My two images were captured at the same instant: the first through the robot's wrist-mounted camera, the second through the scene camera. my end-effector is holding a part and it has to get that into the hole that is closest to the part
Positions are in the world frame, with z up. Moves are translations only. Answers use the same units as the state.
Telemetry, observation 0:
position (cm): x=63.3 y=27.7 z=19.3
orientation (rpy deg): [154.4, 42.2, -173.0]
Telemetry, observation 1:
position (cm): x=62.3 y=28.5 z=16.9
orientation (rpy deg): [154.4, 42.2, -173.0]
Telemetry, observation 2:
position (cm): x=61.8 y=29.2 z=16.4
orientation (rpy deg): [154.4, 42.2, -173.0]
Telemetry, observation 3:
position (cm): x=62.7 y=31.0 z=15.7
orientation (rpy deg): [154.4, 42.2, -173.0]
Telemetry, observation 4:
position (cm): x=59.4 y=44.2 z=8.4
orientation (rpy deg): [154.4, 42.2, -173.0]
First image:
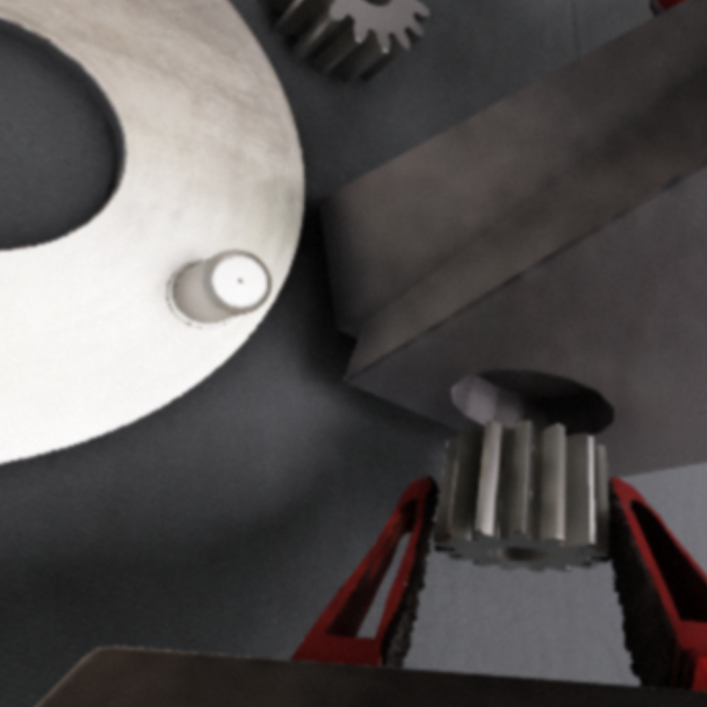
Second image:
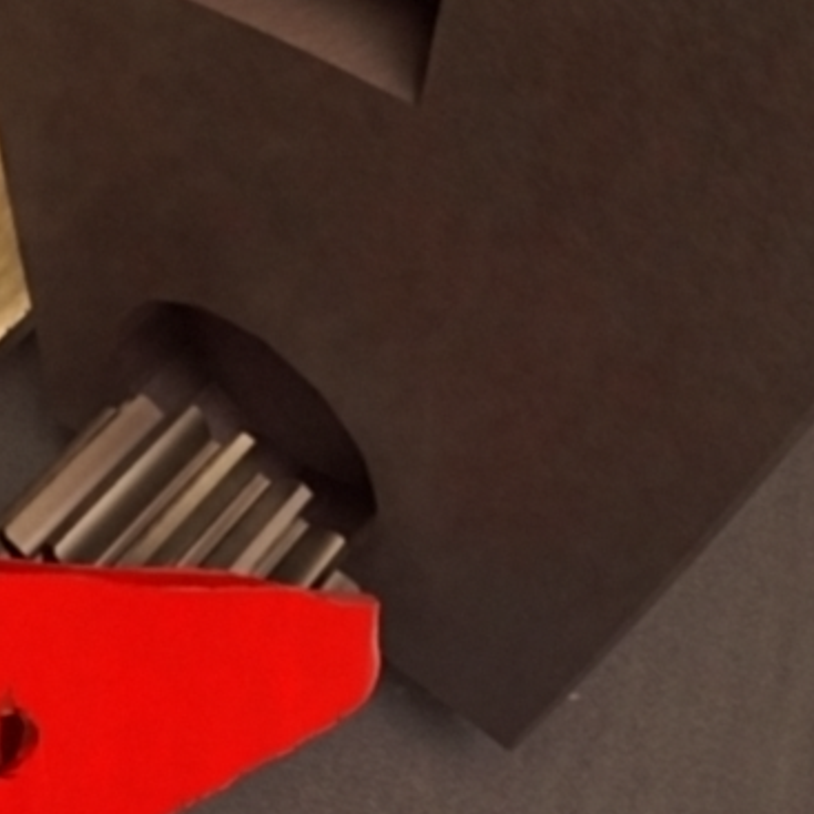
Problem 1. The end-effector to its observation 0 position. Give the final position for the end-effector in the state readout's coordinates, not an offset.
x=63.3 y=27.7 z=19.3
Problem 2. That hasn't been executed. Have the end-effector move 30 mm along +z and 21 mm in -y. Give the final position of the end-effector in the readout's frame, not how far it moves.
x=59.4 y=42.1 z=11.4
